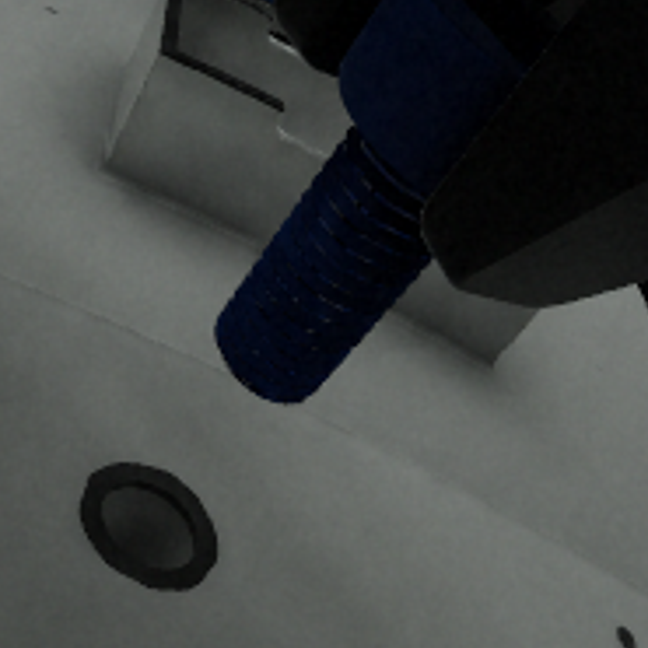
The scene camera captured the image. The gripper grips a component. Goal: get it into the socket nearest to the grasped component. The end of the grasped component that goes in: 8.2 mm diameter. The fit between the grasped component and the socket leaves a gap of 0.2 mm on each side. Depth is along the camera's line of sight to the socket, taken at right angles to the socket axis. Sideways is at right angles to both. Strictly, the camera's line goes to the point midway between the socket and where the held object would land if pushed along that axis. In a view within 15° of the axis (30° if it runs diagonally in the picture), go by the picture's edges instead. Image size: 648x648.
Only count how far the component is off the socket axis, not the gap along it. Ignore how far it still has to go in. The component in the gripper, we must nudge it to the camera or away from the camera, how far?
Away from the camera, 2 mm.
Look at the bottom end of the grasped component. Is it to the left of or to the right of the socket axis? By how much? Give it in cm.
Left, 0.1 cm
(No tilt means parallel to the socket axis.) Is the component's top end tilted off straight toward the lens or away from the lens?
Toward the lens, 9 degrees.
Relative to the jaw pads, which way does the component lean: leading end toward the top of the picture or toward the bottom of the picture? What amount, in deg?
0°
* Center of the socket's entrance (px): [151, 524]
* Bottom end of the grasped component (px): [265, 355]
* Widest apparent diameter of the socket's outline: 107 px
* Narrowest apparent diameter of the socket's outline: 74 px
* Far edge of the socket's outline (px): [172, 495]
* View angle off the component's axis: 49°
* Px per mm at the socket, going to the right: 12.2
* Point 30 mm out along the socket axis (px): [351, 250]
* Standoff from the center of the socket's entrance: 2.1 cm
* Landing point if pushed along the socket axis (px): [132, 536]
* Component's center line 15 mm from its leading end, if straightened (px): [385, 183]
